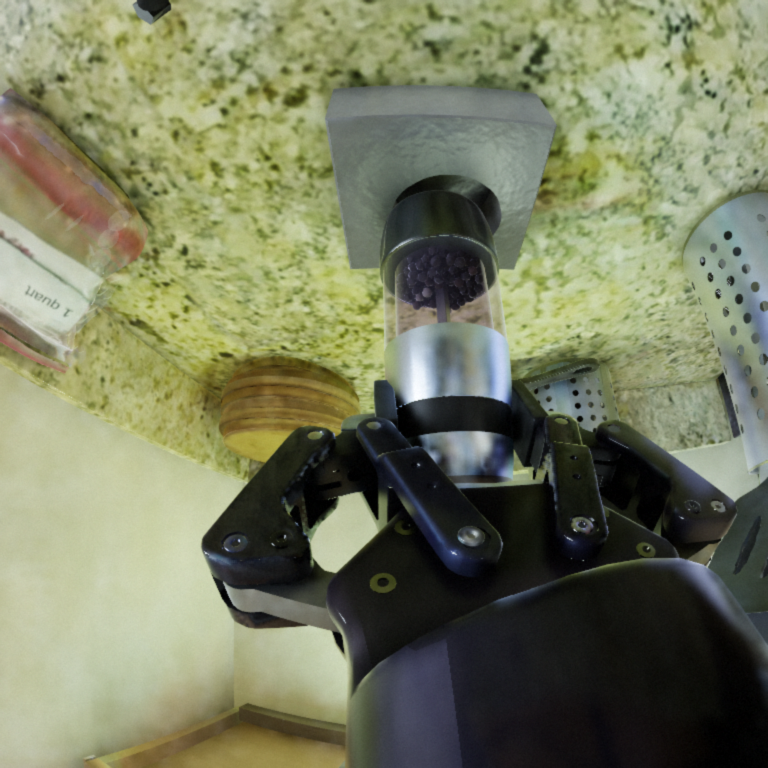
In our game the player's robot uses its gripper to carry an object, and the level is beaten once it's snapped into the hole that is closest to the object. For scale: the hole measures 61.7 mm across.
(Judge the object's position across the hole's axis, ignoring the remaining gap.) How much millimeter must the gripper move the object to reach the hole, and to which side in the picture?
6.7 mm to the right
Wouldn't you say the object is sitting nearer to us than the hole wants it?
No
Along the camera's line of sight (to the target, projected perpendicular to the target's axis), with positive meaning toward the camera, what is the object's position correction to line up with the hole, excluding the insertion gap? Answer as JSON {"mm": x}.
{"mm": 1.4}
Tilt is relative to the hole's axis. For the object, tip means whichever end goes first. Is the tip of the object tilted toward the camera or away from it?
toward
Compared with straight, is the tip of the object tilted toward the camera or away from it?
The tip is tilted 2° toward the camera.
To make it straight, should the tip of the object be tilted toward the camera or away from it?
The tip should be tilted 2° away from the camera.
